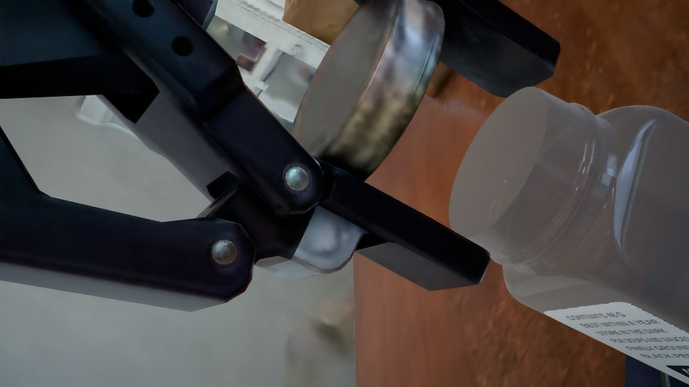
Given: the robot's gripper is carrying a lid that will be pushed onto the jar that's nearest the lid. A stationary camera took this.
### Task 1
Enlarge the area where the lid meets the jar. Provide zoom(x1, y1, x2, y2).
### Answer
zoom(260, 0, 630, 370)
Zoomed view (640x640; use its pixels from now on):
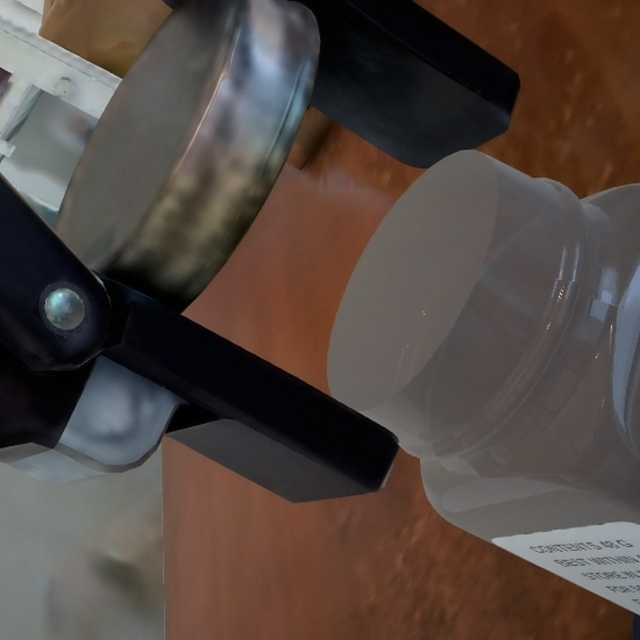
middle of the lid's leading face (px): [211, 173]
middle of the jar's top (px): [406, 278]
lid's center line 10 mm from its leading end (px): [141, 133]
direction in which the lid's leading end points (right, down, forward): [0.84, 0.44, 0.31]
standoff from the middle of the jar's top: 28.4 mm
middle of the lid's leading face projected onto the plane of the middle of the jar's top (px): [405, 275]
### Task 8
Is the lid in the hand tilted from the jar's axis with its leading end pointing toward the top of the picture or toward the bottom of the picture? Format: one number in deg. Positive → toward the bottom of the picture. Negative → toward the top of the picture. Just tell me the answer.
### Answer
2
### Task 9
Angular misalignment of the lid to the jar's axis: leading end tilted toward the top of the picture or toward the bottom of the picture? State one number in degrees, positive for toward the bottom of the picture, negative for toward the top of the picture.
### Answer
2
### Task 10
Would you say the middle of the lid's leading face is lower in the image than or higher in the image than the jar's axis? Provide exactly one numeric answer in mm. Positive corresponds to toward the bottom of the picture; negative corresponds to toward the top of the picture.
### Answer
-0.3
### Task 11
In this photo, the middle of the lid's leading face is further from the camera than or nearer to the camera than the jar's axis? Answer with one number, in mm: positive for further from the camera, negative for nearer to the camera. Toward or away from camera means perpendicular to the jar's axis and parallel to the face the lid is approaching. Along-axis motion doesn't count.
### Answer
0.6
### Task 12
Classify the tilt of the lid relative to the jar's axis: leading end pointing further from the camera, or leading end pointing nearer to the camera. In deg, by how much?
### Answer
further, 3°
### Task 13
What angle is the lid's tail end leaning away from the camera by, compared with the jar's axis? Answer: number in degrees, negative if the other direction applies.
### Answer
-3
